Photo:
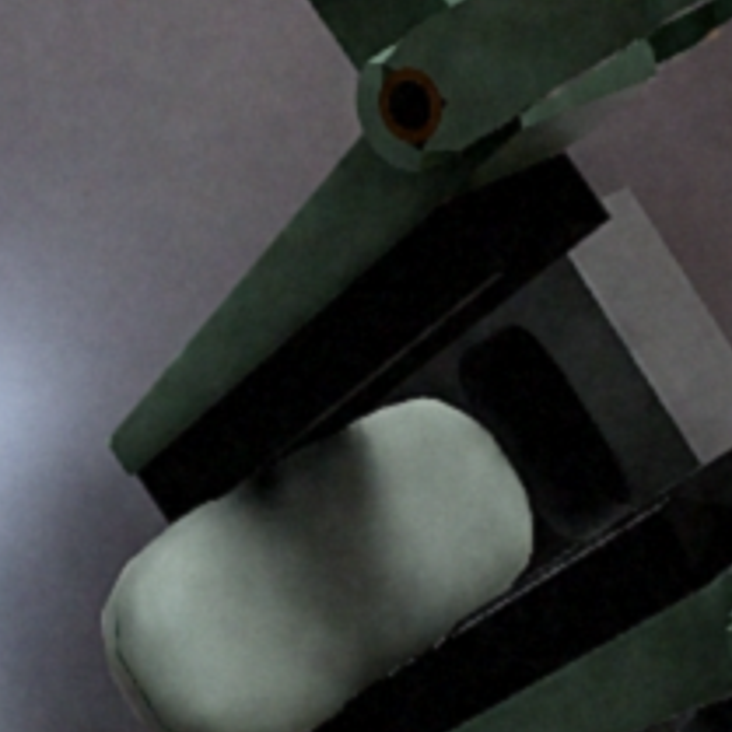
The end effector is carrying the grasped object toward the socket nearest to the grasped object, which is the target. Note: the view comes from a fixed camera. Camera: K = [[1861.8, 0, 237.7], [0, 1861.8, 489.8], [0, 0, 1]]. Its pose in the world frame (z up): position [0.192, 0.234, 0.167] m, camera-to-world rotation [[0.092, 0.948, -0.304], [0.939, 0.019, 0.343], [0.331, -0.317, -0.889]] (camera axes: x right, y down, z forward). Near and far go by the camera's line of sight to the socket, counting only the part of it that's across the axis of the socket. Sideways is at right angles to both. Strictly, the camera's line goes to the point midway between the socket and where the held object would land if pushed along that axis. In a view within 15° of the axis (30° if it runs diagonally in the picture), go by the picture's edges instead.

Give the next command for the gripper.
Tilt the grasped object's back end 6° closer to the camera, pivoting on its leading end. Shift the grasped object 5.2 mm closer to the camera. Then guide it straight in.
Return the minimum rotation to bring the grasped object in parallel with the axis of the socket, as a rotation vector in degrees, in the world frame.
[-5, -3, 0]
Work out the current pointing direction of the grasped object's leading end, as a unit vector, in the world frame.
[-0.49, 0.84, -0.23]
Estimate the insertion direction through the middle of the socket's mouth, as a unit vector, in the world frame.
[-0.47, 0.81, -0.33]
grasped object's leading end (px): [498, 465]
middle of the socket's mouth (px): [542, 433]
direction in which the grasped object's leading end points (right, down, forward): [0.67, -0.37, 0.64]
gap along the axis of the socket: 3.4 mm
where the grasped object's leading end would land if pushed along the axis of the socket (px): [513, 456]
